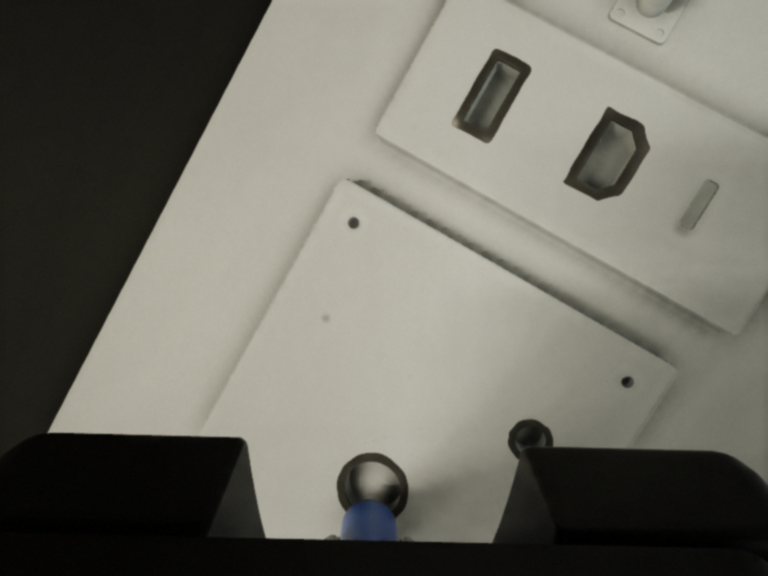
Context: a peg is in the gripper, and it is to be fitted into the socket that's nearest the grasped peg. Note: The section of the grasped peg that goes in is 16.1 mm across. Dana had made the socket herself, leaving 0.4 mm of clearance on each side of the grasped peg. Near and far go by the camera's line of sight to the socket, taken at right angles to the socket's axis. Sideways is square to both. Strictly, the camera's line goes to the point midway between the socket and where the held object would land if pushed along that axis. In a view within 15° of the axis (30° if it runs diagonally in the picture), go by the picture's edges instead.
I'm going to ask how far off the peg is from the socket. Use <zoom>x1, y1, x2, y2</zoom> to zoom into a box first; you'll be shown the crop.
<zoom>260, 396, 440, 576</zoom>
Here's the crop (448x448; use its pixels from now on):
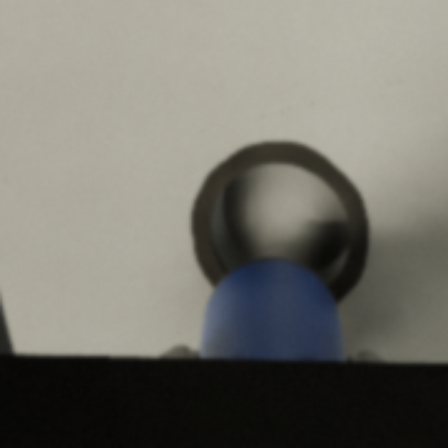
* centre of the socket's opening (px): [279, 233]
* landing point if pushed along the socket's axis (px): [278, 306]
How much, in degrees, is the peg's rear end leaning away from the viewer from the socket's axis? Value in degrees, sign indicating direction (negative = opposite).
-10
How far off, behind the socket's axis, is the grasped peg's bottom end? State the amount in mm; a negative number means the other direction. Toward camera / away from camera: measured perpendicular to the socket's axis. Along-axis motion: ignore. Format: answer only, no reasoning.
8
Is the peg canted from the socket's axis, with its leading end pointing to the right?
no
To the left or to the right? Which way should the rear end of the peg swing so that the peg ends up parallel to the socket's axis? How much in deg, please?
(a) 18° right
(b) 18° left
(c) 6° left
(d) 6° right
c
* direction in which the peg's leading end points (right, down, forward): [-0.02, 0.07, 1.00]
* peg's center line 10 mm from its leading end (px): [271, 355]
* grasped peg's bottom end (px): [271, 325]
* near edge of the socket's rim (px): [304, 168]
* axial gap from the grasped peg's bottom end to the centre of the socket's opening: 5 mm
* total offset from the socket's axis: 9 mm
